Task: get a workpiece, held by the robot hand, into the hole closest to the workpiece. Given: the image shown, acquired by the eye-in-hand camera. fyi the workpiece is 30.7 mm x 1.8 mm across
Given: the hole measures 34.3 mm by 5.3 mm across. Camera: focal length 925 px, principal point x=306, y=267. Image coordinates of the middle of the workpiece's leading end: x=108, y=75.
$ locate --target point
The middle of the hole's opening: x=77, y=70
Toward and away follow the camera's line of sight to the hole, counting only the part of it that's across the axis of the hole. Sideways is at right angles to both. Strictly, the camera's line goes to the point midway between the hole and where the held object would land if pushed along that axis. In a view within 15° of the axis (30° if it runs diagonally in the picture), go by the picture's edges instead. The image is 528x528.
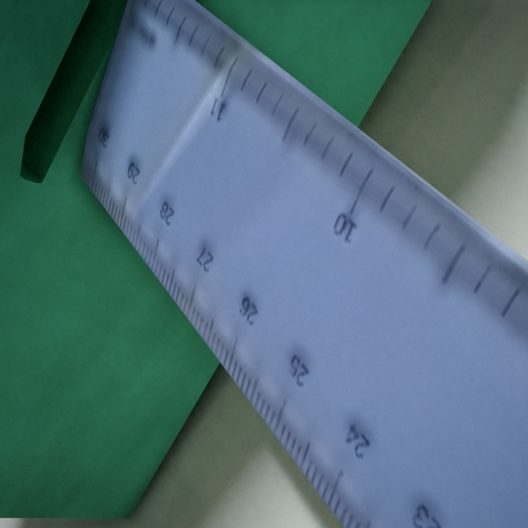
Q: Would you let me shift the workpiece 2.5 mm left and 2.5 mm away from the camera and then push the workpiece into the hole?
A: Not yet. That move goes the wrong way. Turn the workpiece 11.2 deg clockwise, as seen from its tail end. Shift the workpiece 2.5 mm left and 2.5 mm toward the camera. Then guide it straight in.
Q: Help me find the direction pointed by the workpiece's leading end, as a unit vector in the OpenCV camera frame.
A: [-0.51, -0.53, 0.67]
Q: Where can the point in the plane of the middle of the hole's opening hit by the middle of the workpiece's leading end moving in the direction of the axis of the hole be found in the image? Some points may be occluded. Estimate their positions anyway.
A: x=102, y=69
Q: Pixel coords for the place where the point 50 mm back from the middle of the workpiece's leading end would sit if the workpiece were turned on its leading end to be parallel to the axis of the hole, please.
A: x=306, y=272
